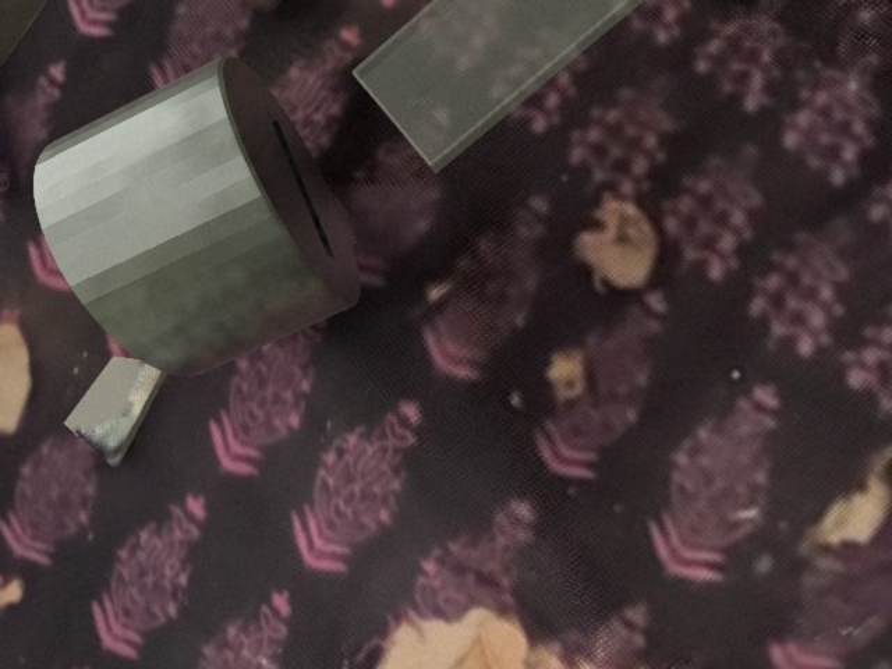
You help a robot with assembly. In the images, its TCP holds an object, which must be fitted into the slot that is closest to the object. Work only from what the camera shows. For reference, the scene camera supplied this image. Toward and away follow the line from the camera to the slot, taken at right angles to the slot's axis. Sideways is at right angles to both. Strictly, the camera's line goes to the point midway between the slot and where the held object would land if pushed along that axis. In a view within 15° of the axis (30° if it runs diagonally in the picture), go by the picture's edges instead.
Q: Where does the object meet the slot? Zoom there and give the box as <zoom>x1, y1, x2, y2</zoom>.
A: <zoom>200, 0, 620, 420</zoom>
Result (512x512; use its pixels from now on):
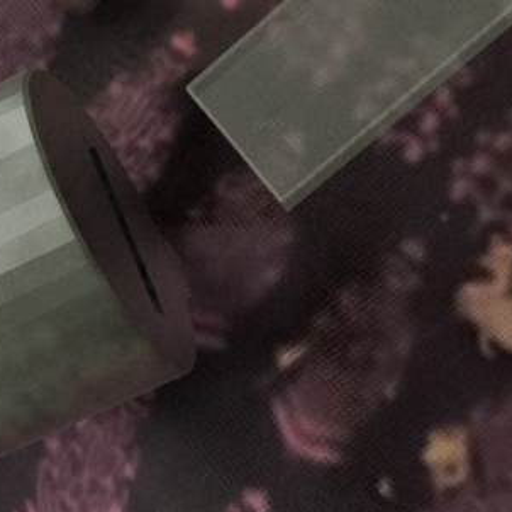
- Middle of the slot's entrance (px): (124,226)
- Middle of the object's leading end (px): (234,147)
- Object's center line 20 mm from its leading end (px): (342,55)
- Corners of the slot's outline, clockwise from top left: (81,134), (94,146), (165,316), (155,311)
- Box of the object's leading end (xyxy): [185, 87, 287, 212]
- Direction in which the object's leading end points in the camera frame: [-0.78, 0.62, 0.10]
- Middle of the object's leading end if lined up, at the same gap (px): (244,169)
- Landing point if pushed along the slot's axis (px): (115,205)
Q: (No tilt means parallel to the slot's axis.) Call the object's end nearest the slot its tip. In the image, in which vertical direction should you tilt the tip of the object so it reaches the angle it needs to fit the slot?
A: Up
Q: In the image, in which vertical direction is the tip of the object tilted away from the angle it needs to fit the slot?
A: Down
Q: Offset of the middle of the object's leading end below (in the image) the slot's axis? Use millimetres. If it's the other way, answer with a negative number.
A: -3
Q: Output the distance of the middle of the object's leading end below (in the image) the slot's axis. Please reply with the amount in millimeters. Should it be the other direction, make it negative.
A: -3
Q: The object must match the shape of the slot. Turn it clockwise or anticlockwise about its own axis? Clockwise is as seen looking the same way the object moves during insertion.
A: Anticlockwise
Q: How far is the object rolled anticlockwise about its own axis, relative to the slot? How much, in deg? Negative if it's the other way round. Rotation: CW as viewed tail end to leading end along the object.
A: -17.1
